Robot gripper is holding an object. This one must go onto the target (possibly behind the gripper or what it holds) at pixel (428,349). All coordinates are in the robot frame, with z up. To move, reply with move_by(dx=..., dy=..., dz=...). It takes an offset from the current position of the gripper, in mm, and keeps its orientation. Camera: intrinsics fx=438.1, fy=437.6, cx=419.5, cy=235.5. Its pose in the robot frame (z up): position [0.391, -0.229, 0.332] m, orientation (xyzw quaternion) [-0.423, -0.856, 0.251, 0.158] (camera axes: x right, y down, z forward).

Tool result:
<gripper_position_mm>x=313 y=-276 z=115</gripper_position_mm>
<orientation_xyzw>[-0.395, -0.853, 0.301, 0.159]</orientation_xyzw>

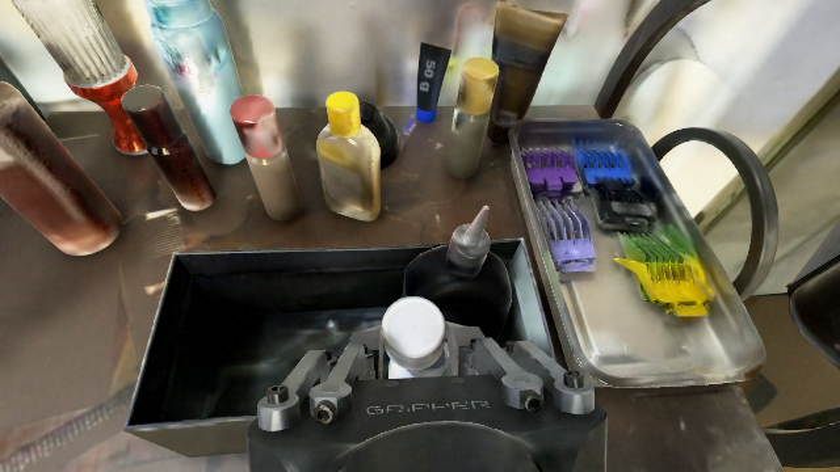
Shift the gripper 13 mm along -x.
move_by(dx=-13, dy=0, dz=0)

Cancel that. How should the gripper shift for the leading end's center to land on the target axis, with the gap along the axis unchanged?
move_by(dx=-6, dy=7, dz=0)

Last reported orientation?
[-0.395, -0.853, 0.301, 0.159]
